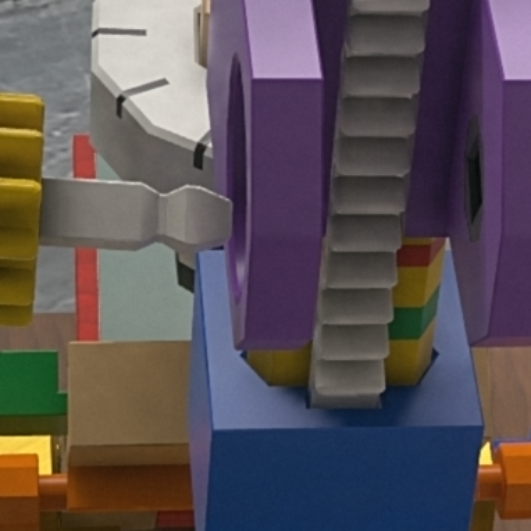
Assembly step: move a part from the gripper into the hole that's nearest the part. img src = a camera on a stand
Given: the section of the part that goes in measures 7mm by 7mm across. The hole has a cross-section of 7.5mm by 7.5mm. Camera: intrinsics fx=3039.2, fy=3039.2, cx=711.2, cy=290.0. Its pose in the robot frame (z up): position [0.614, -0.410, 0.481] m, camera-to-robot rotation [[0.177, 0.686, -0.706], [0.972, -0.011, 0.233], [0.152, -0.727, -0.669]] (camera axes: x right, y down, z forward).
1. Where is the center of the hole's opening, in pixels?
[474, 179]
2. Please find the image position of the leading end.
[230, 222]
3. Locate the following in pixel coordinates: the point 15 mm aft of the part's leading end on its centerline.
[99, 214]
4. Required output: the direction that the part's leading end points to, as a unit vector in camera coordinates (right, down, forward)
[0.97, 0.05, 0.24]
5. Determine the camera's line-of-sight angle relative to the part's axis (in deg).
85
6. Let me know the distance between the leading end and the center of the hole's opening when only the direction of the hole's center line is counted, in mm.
28.8
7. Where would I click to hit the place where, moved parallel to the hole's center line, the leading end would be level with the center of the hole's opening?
[474, 221]
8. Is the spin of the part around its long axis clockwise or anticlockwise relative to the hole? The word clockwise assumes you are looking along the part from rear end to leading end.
Clockwise
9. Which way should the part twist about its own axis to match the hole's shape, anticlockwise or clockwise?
Anticlockwise
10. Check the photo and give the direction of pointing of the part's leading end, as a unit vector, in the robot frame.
[0.04, 1.00, -0.05]
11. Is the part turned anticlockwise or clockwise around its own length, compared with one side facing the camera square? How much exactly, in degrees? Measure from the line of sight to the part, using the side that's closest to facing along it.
10 degrees anticlockwise
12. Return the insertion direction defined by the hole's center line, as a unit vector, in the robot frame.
[0.00, 1.00, 0.00]
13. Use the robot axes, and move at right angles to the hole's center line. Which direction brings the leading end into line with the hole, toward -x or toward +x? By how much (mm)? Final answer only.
3.0 mm -x
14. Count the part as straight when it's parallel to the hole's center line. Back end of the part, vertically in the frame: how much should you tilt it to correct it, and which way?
4°, down
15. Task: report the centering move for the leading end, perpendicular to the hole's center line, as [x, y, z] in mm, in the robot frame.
[-3.0, 0.0, 4.1]
